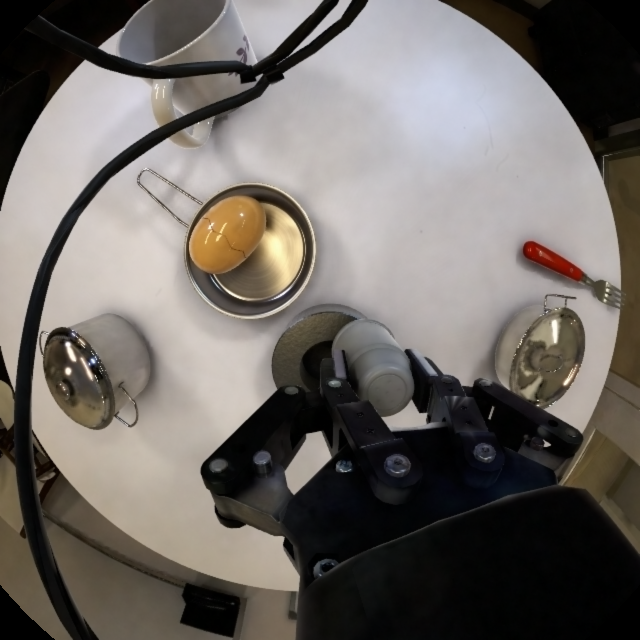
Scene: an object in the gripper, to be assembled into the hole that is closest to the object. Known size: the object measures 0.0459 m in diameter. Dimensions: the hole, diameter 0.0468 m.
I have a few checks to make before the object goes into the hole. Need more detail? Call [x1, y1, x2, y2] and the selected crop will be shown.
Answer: [250, 230, 460, 440]
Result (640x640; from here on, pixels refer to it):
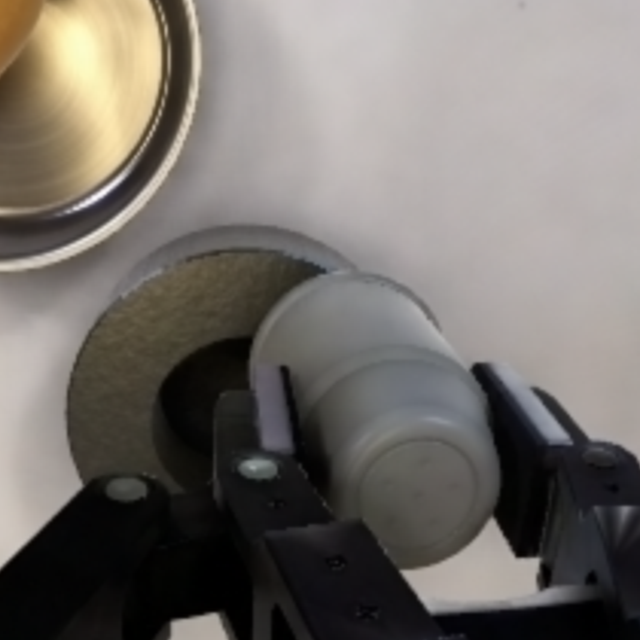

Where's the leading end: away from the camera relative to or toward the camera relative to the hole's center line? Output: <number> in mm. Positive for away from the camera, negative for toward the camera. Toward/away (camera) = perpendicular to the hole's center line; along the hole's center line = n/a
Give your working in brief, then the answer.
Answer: Leading end at [347, 366], hole at [246, 426]
Gap along the axis ≈ 6.4 mm
Pushed straight in, it lands at [344, 357]
Its miss has a component of 50.2 px toward the camera
Scale that way ≈ 3.82 px/mm
Offset = 50.2 / 3.82 = 13.1 mm
Answer: -13.1

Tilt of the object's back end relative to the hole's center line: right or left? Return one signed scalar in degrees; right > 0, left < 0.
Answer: 2

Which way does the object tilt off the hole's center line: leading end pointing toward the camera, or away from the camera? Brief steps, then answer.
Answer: If it were straight, the object would be seen about 22° from end-on
It's seen about 19° from end-on
Its back end leans 22 - 19 = 3° toward the camera, so its leading end points away from the camera
Answer: Away

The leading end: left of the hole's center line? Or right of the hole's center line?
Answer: Right

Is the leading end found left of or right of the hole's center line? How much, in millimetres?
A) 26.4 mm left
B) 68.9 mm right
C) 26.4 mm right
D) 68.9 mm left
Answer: C

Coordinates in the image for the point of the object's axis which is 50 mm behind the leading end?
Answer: [390, 446]

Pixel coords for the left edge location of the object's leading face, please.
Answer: [250, 386]

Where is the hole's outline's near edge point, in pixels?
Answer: [227, 338]

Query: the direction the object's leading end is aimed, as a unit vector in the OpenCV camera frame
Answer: [-0.01, -0.18, 0.98]

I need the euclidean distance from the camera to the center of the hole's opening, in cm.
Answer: 21.4 cm
